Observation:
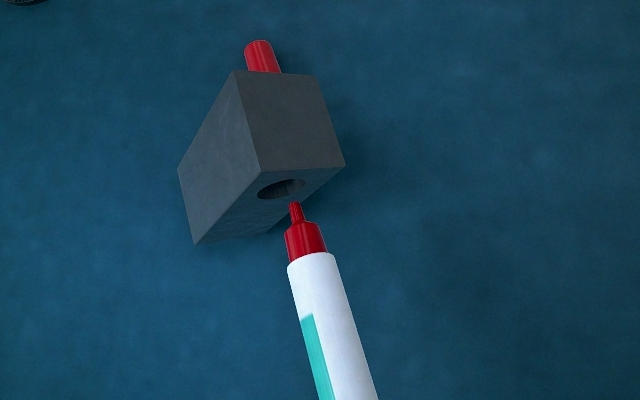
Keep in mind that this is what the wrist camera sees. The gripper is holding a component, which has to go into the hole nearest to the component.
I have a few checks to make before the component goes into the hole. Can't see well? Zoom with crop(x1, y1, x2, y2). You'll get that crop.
crop(130, 120, 410, 400)
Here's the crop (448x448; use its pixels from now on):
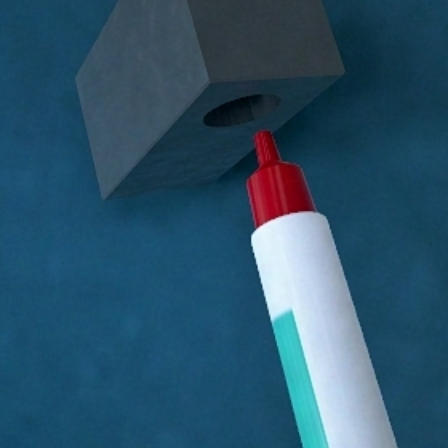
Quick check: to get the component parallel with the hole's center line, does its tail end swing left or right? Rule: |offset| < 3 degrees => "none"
none
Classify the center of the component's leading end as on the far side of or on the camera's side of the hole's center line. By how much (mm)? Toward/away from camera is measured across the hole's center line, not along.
0 mm
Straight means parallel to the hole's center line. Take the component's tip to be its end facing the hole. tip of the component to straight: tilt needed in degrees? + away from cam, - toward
-12°
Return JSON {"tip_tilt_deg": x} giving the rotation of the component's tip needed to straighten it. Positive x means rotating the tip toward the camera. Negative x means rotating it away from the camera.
{"tip_tilt_deg": 12}
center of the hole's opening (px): (242, 111)
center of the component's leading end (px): (262, 134)
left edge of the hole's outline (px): (203, 122)
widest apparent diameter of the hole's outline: 81 px
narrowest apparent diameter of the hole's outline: 26 px
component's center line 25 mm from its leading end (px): (291, 236)
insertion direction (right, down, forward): [-0.29, -0.92, 0.27]
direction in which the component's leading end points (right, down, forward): [-0.26, -0.85, 0.46]
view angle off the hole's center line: 72 degrees
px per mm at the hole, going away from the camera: 1.4
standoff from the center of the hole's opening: 6 mm
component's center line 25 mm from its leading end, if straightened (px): (294, 242)
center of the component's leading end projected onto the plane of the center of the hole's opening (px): (254, 107)
